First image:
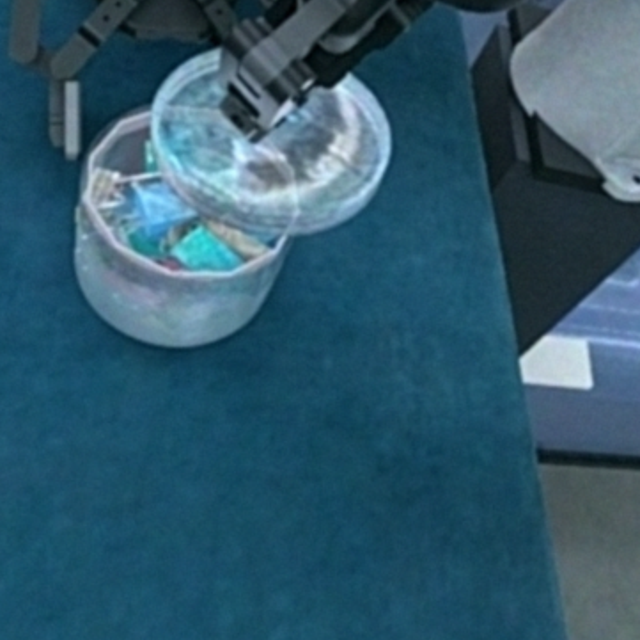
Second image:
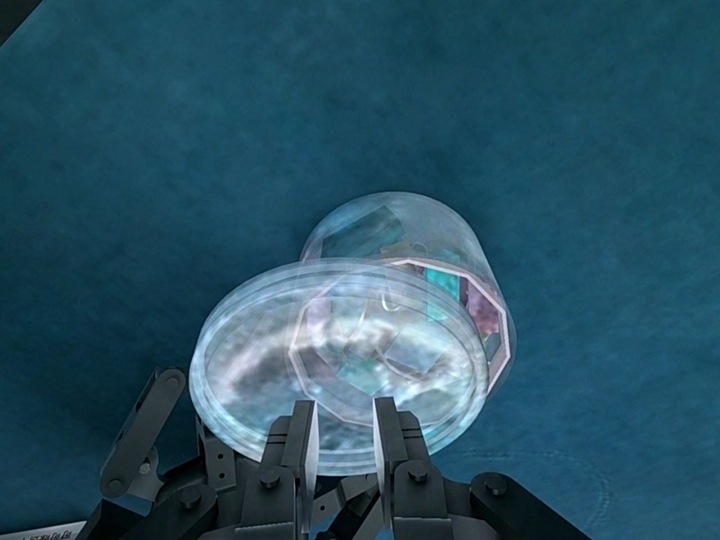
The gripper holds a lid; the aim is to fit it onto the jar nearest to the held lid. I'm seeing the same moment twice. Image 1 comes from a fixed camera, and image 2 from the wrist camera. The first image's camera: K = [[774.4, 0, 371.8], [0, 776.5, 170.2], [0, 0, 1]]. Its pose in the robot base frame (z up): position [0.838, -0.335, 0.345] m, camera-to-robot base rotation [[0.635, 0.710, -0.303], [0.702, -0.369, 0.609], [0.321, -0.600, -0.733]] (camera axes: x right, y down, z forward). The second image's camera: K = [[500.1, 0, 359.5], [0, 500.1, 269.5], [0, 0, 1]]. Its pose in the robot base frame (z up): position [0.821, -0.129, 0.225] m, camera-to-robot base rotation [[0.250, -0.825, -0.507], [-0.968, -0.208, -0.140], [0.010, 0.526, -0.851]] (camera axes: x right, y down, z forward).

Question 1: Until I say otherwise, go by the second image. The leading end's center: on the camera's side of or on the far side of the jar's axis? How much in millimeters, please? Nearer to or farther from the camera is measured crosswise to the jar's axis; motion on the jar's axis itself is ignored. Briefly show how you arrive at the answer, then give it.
The second image: leading end at [340, 369], jar at [399, 355]
The first image: leading end at [271, 142], jar at [197, 185]
Let g be the gap along the axis, d the offset away from the second image's camera, and s the offset to the right in the second image
s ≈ -23.2 mm
In the second image it looks 3.0 mm out along the axis: 0.66 g + 0.74 d + 0.06 s = 3.0
In the first image it looks 25.9 mm across the axis (right is positive): -0.89 d - 0.46 s = 25.9
Solving: g = 25.8 mm, d = -17.1 mm
Answer: 17.1 mm to the camera's side
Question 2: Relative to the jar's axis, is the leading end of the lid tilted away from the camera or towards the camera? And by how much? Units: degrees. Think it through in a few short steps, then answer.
If it were straight, the lid would be seen about 43° from end-on
It's seen about 50° from end-on
Its rear end leans 50 - 43 = 7° away from the camera, so its leading end points towards the camera
Answer: 7 degrees towards
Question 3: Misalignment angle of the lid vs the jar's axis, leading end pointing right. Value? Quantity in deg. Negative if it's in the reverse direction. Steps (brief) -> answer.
Leading end at [340, 369]
10 mm back along its center line: [341, 392]
If it were straight, that would be at [340, 390]
The difference has a component of 0.5 px right
At about 2.9 px/mm, that's 0.5 / 2.9 = 0.2 mm
Its rear end leans asin(0.2 / 10) = 1° that way, so its leading end points left
Answer: -1
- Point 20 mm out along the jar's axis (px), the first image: [204, 157]
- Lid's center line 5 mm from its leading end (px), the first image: [272, 134]
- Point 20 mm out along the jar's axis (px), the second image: [403, 389]
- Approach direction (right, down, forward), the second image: [-0.01, -0.53, 0.85]
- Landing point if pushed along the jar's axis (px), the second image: [342, 325]
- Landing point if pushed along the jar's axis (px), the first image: [258, 177]
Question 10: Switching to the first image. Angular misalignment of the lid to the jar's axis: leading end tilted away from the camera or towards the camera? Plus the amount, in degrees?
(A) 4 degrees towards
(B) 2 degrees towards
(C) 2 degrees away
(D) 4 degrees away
B
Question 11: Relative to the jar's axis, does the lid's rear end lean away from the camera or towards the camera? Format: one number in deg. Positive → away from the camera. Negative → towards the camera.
2
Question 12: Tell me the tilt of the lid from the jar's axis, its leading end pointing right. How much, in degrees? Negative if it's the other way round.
6
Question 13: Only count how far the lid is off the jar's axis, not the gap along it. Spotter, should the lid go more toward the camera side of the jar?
Yes
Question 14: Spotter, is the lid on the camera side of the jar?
No
